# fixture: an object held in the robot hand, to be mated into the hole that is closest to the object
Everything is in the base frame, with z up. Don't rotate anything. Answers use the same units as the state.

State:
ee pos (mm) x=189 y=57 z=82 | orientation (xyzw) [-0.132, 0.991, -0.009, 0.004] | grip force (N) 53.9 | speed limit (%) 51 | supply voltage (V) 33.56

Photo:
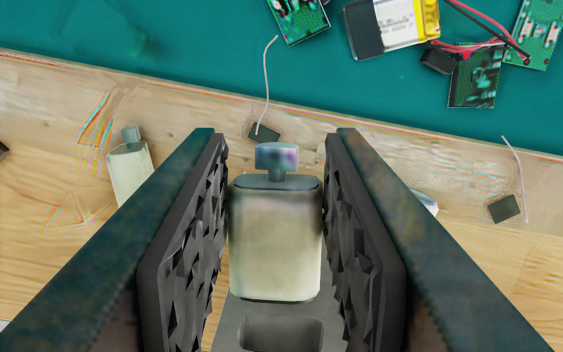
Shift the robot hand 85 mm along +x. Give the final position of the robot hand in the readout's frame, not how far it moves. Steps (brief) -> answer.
Now at x=189 y=57 z=82
Move by x=85 y=0 z=0
x: 189 + 85 = 274
y: 57 + 0 = 57
z: 82 + 0 = 82
Answer: x=274 y=57 z=82
